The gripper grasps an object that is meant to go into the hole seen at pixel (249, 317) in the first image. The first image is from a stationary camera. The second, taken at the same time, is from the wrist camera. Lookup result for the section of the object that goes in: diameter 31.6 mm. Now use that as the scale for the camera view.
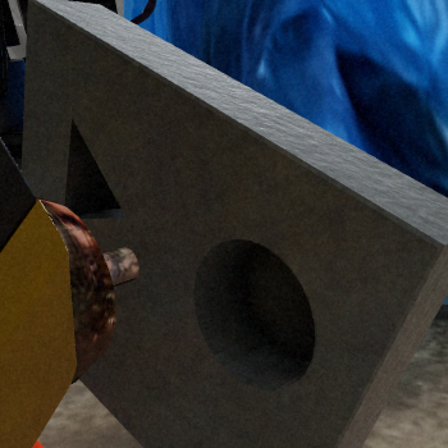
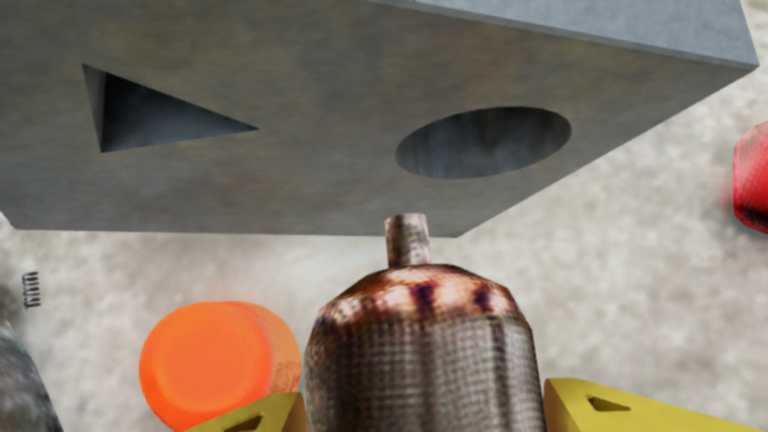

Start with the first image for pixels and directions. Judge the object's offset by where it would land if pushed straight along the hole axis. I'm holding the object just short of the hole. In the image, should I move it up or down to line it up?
down
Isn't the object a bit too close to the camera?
No
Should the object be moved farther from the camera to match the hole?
No
